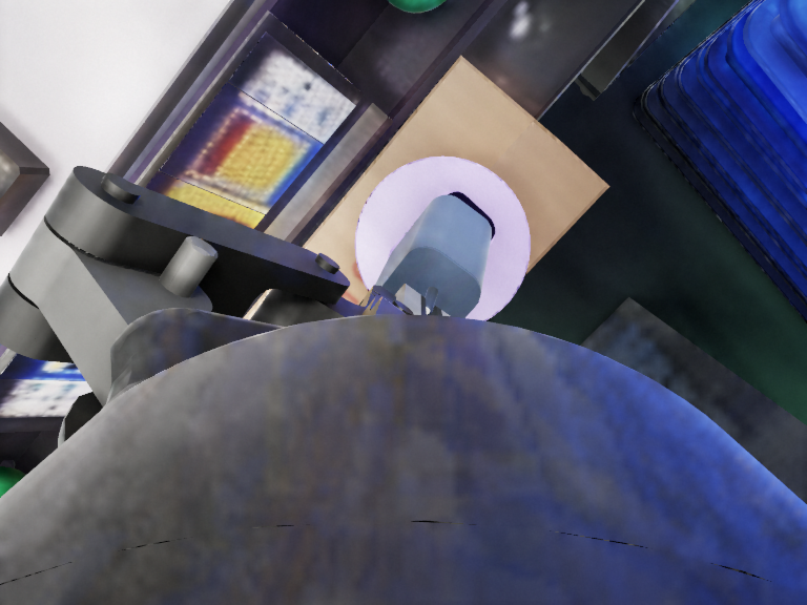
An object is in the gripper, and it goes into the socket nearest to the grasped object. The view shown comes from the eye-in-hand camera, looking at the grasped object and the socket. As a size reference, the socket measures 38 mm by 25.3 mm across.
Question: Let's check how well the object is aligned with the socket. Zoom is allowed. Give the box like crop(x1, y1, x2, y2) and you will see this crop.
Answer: crop(310, 110, 520, 320)
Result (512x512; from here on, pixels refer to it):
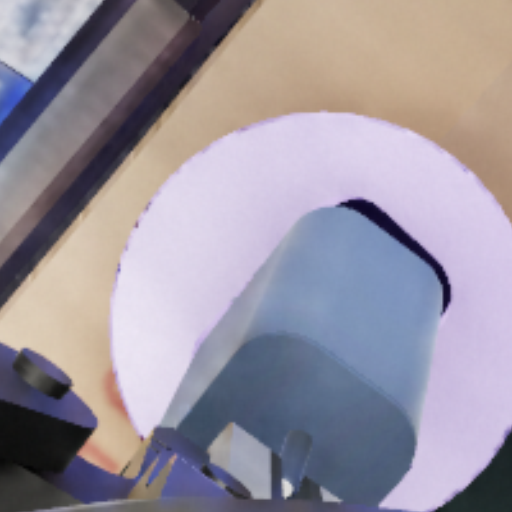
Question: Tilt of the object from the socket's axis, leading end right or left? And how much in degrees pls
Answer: 3° right
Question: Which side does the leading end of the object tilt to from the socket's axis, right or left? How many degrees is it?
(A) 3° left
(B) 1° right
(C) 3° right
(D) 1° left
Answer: C
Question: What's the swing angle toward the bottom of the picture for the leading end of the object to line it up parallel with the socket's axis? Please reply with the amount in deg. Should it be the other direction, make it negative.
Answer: 18
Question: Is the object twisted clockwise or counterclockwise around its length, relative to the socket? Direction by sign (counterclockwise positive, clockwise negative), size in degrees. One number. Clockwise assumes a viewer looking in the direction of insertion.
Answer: 4
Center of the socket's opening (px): x=319, y=331
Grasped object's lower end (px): x=315, y=332
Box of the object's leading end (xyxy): [194, 204, 443, 451]
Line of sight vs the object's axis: 23°
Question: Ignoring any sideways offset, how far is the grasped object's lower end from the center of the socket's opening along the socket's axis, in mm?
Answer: Unclear from nearly end-on: roughly 0 to 21 mm. A look from the side would settle it.
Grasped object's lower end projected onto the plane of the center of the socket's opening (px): x=320, y=329
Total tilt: 19°
